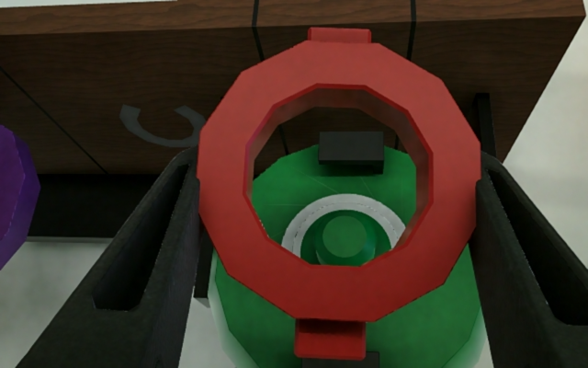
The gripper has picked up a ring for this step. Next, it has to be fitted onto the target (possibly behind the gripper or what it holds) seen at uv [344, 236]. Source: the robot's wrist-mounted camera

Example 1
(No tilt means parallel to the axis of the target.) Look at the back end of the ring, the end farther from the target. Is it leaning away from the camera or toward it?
Toward it

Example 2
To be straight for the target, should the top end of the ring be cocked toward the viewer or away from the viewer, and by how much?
Away from the viewer, 13.8°

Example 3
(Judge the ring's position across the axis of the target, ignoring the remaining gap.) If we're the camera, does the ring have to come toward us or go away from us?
away from us

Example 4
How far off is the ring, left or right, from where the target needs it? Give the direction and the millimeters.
2 mm left

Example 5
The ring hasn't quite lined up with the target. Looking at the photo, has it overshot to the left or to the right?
It has overshot to the left.

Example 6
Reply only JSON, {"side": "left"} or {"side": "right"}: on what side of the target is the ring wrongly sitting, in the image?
{"side": "left"}

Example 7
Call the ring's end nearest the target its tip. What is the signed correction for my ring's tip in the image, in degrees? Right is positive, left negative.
5.2°

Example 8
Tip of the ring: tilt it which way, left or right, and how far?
5.2° to the right
